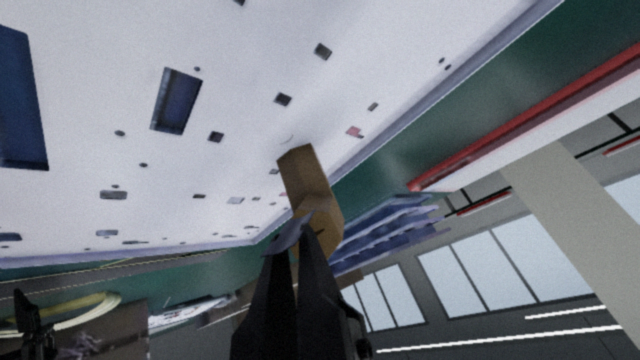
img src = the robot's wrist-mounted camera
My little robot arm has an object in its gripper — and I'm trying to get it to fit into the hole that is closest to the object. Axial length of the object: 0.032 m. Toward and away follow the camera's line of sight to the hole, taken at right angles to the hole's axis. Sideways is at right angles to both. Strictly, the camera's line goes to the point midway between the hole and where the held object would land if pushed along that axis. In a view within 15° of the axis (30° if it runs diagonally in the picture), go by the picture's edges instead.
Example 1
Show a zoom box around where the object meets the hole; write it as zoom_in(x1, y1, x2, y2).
zoom_in(210, 150, 340, 280)
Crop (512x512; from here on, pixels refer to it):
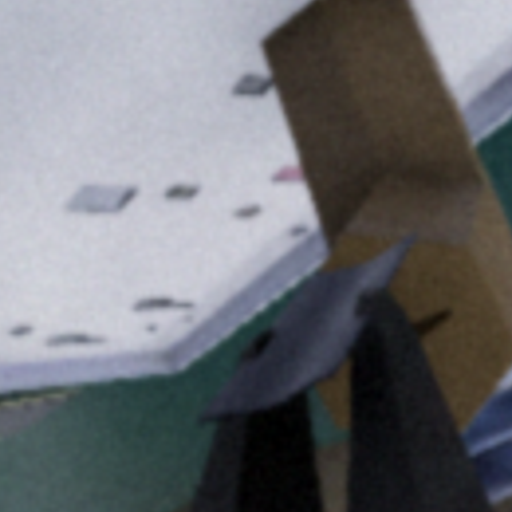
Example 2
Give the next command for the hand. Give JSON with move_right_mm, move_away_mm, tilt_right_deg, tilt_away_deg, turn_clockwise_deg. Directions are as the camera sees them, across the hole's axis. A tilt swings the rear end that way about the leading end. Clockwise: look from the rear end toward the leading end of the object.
{"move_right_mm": 8.4, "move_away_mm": 12.3, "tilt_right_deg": 2, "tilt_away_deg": -4, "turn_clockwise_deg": 0}
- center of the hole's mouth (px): (399, 340)
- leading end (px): (364, 260)
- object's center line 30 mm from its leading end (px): (274, 394)
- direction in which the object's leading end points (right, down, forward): [0.20, -0.26, 0.95]
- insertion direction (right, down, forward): [0.13, -0.21, 0.97]
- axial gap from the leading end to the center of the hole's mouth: 8.6 mm
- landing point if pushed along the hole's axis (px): (378, 236)
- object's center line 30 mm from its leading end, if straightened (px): (295, 380)
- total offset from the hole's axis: 14.9 mm
